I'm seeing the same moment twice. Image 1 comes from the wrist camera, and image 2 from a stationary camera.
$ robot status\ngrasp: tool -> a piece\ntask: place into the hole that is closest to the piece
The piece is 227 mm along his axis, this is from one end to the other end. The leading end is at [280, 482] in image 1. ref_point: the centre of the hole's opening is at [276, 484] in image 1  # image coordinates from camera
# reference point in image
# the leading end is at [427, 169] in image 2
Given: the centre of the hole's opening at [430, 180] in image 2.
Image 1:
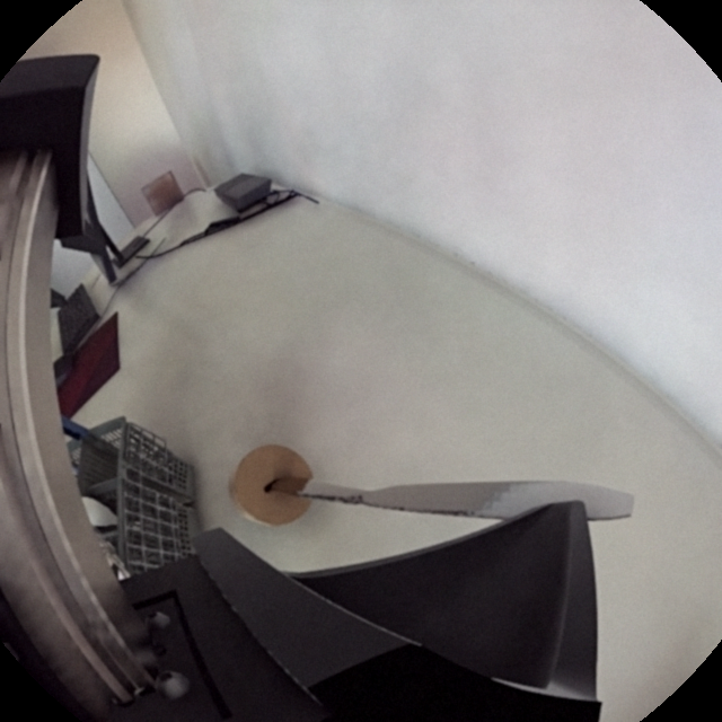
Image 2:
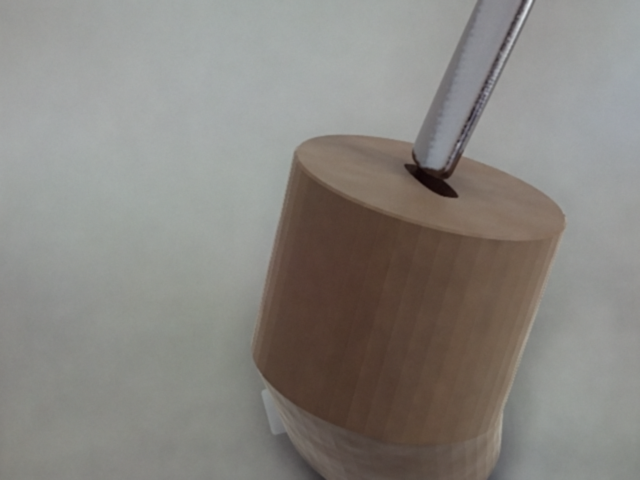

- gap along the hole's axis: 1.5 mm
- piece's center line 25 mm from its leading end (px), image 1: [292, 485]
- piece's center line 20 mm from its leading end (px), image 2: [463, 91]
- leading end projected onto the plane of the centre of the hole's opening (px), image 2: [425, 175]
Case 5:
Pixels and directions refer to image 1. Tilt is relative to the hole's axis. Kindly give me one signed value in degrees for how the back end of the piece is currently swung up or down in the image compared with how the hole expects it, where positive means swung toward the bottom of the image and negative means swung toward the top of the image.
+9.8°
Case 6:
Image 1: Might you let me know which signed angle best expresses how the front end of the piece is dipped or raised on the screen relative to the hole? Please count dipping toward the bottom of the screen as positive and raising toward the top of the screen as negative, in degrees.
-9.8°
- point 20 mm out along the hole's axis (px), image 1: [283, 482]
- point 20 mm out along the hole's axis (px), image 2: [453, 97]
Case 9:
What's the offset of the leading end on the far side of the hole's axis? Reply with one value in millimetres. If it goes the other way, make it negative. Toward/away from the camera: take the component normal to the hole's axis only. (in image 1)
3.1
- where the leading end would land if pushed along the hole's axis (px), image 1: [279, 483]
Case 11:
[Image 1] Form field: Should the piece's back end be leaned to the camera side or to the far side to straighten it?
The back end should be leaned 2.0° to the camera side.
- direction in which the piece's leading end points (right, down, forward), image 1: [-0.57, 0.27, 0.78]
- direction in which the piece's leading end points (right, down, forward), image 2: [-0.38, 0.88, 0.29]
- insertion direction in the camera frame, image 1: [-0.49, 0.43, 0.76]
